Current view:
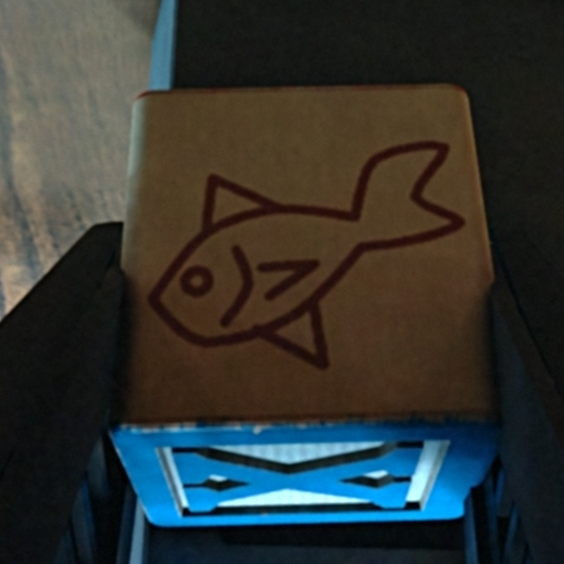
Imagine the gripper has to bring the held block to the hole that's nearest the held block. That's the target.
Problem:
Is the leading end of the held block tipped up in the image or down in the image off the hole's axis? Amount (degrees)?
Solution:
1° down
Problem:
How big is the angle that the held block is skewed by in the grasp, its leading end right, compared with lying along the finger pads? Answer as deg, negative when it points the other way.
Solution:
0
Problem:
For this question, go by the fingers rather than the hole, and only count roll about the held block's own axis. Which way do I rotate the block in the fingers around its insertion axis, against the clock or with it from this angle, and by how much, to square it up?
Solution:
With the clock, 2°
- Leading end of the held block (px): [303, 367]
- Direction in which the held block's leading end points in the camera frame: [0.00, 0.60, 0.80]
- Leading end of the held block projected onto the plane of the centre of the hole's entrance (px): [293, 381]
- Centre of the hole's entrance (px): [366, 388]
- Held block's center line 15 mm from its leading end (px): [304, 309]
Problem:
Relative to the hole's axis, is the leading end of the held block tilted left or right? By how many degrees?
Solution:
14° right
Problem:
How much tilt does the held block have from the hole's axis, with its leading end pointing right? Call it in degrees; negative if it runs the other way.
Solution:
14
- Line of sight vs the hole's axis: 25°
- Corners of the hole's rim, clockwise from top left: [225, 241], [484, 263], [522, 551], [219, 544]
